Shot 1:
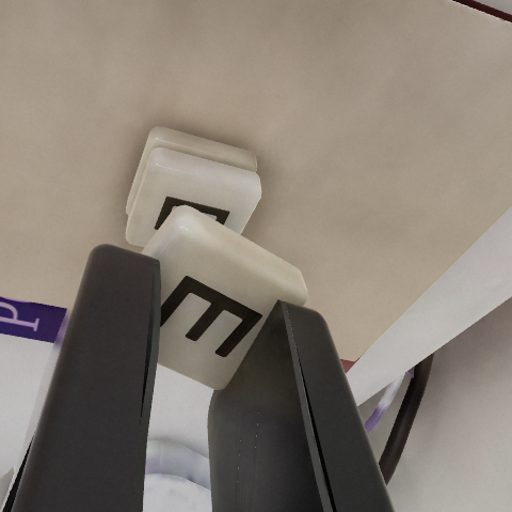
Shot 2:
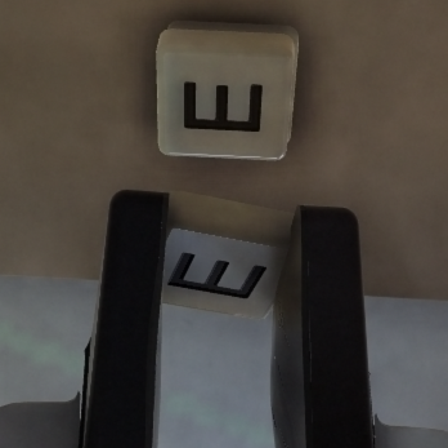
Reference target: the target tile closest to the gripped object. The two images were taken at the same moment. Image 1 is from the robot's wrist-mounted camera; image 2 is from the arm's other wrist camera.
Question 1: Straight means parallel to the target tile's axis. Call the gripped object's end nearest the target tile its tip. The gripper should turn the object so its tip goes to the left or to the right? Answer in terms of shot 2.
So the tip goes to the right.
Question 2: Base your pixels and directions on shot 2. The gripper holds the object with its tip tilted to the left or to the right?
The tip is tilted to the left.
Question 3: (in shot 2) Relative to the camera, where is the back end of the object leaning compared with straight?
Away from the camera
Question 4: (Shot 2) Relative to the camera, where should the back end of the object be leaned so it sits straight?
Toward the camera
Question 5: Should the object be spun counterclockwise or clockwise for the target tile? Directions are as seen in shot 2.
Counterclockwise
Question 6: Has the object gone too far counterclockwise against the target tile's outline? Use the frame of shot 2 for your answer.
No
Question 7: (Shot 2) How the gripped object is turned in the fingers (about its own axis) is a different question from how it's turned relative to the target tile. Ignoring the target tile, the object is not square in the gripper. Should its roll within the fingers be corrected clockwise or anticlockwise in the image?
Anticlockwise
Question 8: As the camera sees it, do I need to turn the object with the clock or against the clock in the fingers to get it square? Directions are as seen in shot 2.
against
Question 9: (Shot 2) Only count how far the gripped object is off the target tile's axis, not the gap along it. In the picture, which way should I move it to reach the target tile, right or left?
left
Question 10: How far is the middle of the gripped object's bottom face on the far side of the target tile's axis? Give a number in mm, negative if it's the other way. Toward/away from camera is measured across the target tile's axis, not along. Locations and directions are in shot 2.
7.8
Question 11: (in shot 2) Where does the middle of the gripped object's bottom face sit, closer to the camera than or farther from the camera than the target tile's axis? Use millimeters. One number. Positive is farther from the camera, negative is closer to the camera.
7.8
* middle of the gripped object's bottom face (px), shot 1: [201, 290]
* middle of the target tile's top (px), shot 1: [191, 220]
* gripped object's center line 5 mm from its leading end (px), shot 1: [203, 317]
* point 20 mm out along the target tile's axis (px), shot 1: [189, 321]
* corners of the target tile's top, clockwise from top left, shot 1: [150, 162], [266, 192], [224, 267], [121, 245]
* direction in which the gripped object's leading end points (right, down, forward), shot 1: [-0.06, -0.43, 0.90]
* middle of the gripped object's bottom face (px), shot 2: [219, 243]
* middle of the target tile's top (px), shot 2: [223, 107]
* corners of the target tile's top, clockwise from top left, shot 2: [154, 44], [295, 51], [286, 164], [157, 158]
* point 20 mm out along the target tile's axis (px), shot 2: [215, 193]
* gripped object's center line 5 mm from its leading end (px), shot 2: [219, 275]
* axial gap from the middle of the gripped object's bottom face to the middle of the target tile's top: 20.7 mm
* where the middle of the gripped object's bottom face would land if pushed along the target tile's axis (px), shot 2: [227, 151]
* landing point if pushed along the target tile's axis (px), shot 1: [201, 185]
